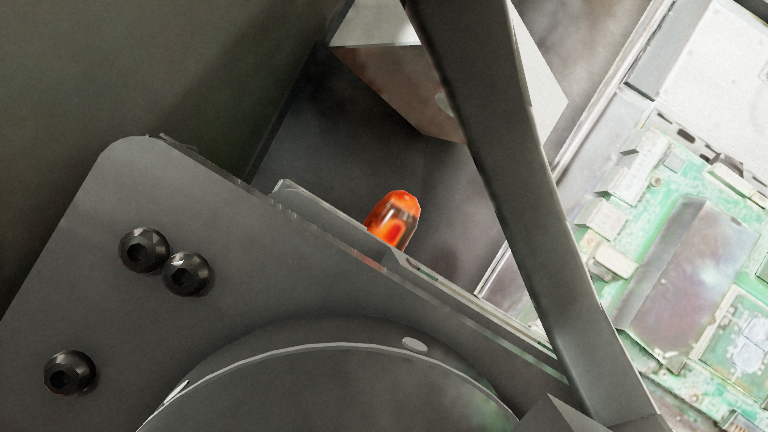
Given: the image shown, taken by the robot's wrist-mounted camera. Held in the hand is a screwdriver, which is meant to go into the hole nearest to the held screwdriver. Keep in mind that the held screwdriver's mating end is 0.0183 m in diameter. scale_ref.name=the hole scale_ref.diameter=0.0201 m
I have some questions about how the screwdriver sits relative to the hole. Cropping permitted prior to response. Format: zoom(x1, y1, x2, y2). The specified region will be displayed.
zoom(330, 70, 520, 260)
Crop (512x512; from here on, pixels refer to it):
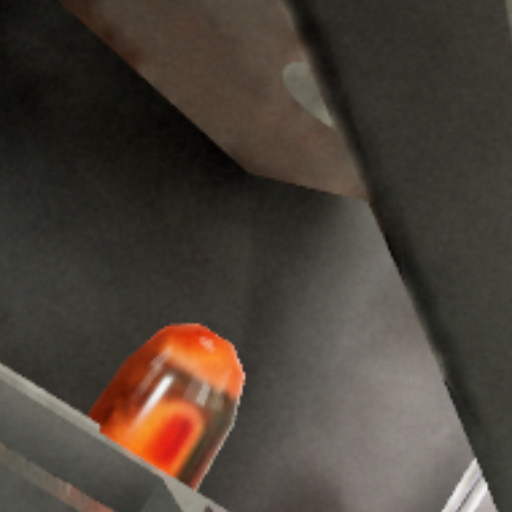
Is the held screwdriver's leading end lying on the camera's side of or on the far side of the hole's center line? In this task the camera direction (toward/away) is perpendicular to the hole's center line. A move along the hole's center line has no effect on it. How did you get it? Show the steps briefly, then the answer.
Leading end at [215, 334], hole at [349, 109]
Gap along the axis ≈ 33.4 mm
Pushed straight in, it lands at [336, 130]
Its miss has a component of 24.9 px away from the camera
Scale that way ≈ 2.52 px/mm
Offset = 24.9 / 2.52 = 9.9 mm
So: Far side
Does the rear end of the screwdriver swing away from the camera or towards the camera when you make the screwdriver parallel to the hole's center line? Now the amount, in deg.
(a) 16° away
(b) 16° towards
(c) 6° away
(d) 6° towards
d
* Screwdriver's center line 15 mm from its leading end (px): [159, 424]
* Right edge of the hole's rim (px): [416, 148]
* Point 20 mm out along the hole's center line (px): [271, 240]
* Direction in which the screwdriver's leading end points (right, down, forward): [0.53, -0.84, -0.09]
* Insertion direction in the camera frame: [0.51, -0.86, 0.01]
